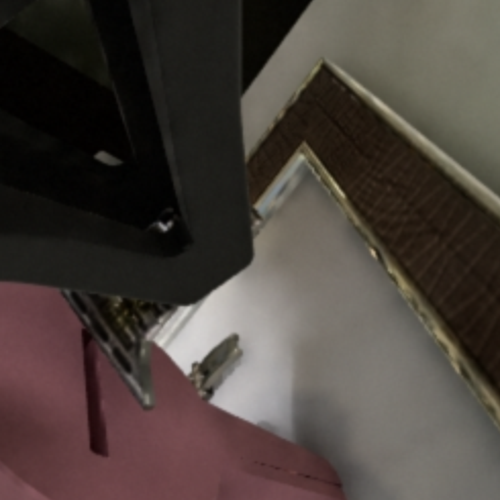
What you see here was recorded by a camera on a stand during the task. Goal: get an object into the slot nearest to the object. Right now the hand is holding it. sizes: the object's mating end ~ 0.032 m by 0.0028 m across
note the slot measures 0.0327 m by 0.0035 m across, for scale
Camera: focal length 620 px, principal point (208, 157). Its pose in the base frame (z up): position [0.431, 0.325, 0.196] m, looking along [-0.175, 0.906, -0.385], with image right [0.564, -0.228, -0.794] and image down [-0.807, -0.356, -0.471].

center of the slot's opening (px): (93, 384)
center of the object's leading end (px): (97, 342)
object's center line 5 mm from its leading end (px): (115, 321)
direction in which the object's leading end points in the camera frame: [-0.64, 0.76, 0.05]
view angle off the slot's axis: 58 degrees
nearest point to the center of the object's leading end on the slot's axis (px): (113, 355)
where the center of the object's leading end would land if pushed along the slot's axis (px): (77, 370)
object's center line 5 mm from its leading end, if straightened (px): (112, 321)

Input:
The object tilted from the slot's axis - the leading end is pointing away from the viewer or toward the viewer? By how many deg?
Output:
7 degrees toward

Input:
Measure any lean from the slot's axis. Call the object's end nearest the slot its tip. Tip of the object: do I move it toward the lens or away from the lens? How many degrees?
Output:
Away from the lens, 7°

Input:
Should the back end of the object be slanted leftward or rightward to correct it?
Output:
It should be slanted leftward.

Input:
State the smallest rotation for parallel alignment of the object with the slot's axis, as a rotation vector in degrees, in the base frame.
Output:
[0, -8, -5]

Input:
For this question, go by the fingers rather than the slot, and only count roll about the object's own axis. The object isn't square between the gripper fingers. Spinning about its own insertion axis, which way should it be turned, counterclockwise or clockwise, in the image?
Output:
clockwise

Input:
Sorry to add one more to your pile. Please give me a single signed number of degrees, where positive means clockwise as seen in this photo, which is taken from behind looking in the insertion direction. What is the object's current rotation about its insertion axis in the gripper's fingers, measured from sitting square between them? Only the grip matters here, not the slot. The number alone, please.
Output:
-19

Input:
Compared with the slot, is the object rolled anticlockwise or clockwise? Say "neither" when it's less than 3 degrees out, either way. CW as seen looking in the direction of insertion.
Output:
anticlockwise

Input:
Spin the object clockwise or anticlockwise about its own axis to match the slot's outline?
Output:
clockwise

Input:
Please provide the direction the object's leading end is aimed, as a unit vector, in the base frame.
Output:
[-0.99, -0.08, 0.13]

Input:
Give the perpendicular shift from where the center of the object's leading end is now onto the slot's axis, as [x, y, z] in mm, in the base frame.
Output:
[0.0, -2.1, -3.2]

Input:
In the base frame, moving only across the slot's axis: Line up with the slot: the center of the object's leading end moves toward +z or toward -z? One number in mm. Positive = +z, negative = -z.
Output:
-3.2
